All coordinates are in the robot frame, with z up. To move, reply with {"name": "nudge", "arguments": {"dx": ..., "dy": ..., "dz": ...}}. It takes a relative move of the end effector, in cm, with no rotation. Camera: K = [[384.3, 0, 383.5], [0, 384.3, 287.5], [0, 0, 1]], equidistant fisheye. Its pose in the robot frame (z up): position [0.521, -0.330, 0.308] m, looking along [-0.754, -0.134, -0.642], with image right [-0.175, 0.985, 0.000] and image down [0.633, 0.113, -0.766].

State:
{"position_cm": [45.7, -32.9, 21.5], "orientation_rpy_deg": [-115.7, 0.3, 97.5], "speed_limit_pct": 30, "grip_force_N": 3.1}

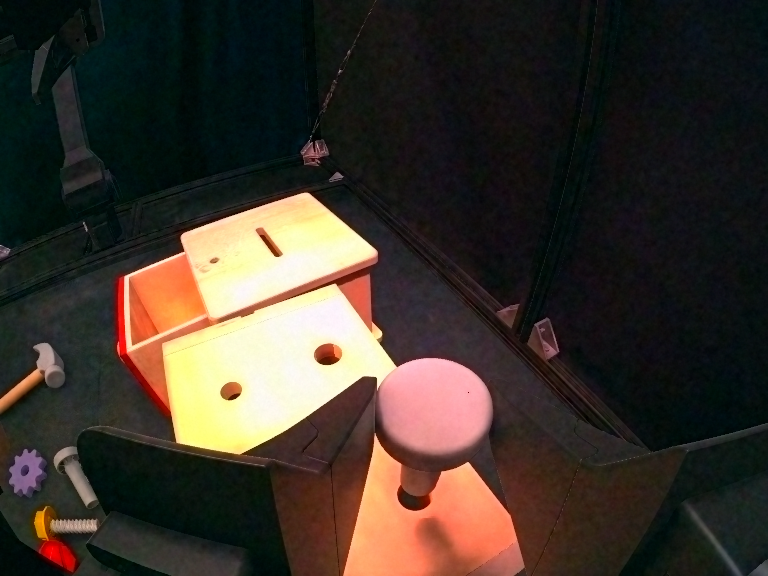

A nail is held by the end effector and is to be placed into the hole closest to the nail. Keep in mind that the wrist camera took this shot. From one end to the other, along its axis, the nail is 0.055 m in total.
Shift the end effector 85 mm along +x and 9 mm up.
{"name": "nudge", "arguments": {"dx": 8.5, "dy": 0.0, "dz": 0.9}}

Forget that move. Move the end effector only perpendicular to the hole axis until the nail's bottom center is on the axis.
{"name": "nudge", "arguments": {"dx": -0.3, "dy": 0.0, "dz": 0.0}}
